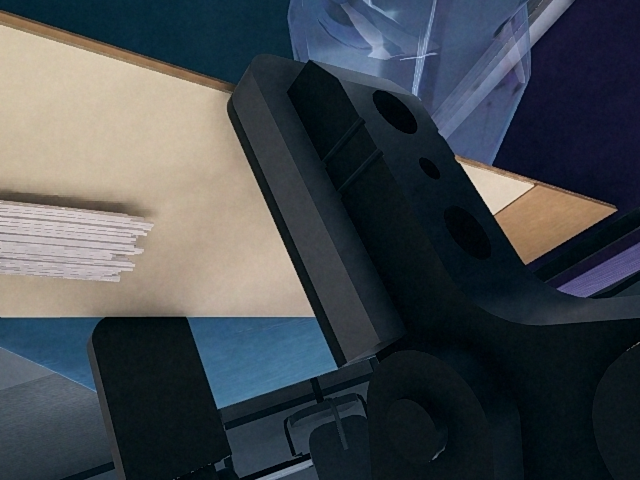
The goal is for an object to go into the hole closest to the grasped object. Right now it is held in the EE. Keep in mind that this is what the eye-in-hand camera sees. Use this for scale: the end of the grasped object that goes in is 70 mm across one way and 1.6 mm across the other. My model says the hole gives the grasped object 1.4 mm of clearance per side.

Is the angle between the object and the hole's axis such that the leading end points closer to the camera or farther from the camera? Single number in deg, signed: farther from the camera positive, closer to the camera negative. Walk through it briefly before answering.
If it were straight, the object would be seen about 36° from end-on
It's seen about 30° from end-on
Its tail end leans 36 - 30 = 6° closer to the camera, so its leading end points farther from the camera
Answer: 6
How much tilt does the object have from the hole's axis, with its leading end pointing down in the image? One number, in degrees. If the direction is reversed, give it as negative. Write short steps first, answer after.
Leading end at [514, 269]
50 mm back along its center line: [408, 257]
If it were straight, that would be at [395, 286]
The difference has a component of 26.2 px up in the image
At about 3.84 px/mm, that's 26.2 / 3.84 = 6.8 mm
Its tail end leans asin(6.8 / 50) = 8° that way, so its leading end points down in the image
Answer: 8
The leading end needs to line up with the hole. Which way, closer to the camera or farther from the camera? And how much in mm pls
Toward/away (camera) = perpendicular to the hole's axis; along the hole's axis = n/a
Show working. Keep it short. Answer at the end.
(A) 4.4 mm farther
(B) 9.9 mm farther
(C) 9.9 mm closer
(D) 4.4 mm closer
Leading end at [514, 269], hole at [561, 263]
Gap along the axis ≈ 10.3 mm
Pushed straight in, it lands at [533, 267]
Its miss has a component of 28.4 px farther from the camera
Scale that way ≈ 2.86 px/mm
Offset = 28.4 / 2.86 = 9.9 mm
Answer: C
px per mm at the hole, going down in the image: 3.2
